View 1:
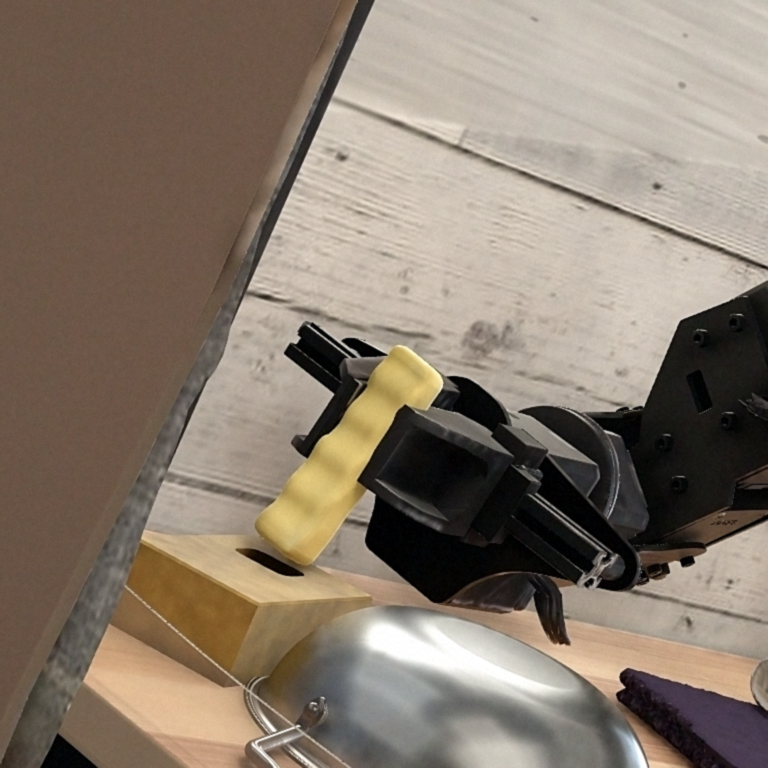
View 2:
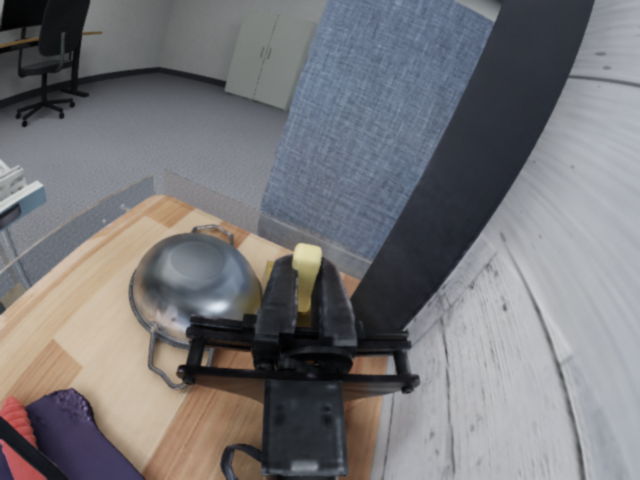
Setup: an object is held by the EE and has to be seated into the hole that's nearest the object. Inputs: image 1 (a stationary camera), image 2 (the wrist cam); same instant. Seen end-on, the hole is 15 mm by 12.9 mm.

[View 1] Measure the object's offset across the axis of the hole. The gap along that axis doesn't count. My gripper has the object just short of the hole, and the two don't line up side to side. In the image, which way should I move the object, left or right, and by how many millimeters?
Left, 0.6 mm

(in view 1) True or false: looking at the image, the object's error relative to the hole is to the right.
True

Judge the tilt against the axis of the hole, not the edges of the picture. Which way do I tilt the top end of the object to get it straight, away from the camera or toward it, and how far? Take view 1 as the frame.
Toward the camera, 5.9 degrees

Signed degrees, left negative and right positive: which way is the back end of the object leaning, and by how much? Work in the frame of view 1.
+14.4°

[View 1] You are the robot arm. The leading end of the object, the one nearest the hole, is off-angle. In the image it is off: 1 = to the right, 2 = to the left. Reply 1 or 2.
2
